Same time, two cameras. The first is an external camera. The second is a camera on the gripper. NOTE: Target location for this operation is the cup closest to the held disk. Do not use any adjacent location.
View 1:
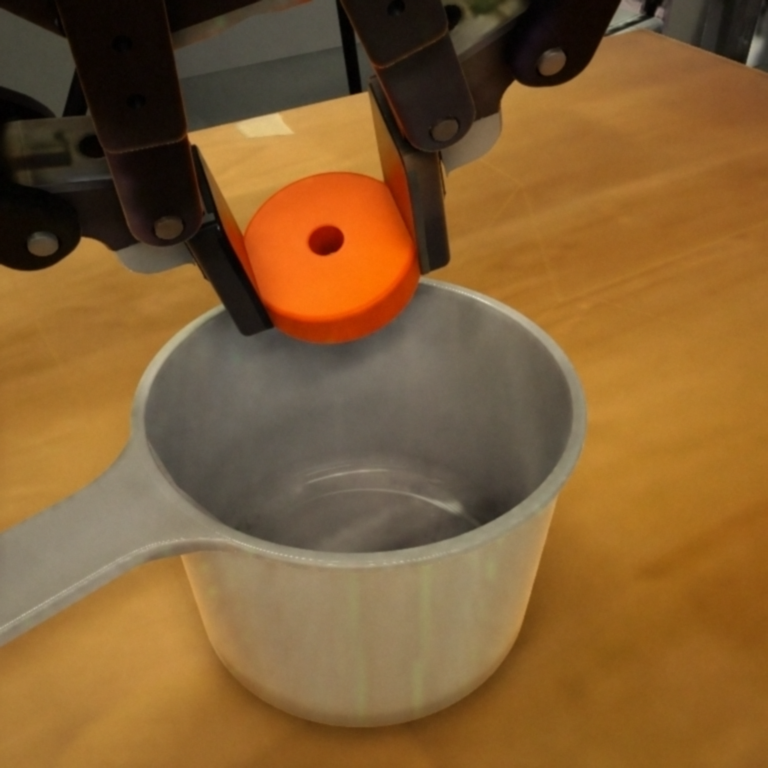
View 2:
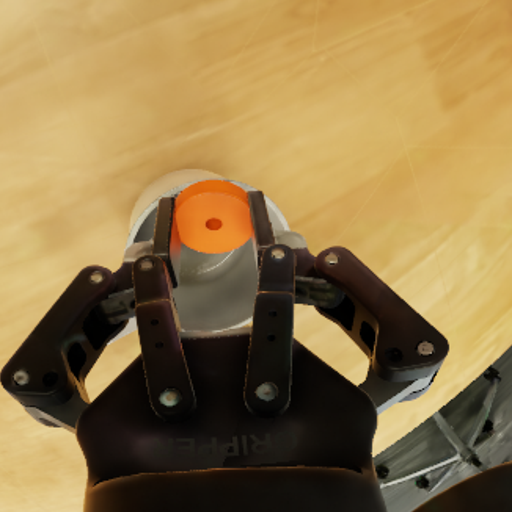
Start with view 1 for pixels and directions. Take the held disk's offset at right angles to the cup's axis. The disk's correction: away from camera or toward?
Toward the camera.
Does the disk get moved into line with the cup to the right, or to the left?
right
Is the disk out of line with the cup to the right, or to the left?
left
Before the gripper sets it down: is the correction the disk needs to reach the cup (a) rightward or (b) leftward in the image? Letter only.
a
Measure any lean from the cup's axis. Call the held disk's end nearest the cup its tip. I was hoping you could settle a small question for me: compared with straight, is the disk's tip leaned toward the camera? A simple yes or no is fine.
No
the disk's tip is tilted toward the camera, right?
no
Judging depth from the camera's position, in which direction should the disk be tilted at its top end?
Away from the camera's position
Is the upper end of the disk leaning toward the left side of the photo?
Yes
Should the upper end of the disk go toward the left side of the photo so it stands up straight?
No
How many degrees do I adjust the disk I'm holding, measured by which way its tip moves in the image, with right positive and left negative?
-9°
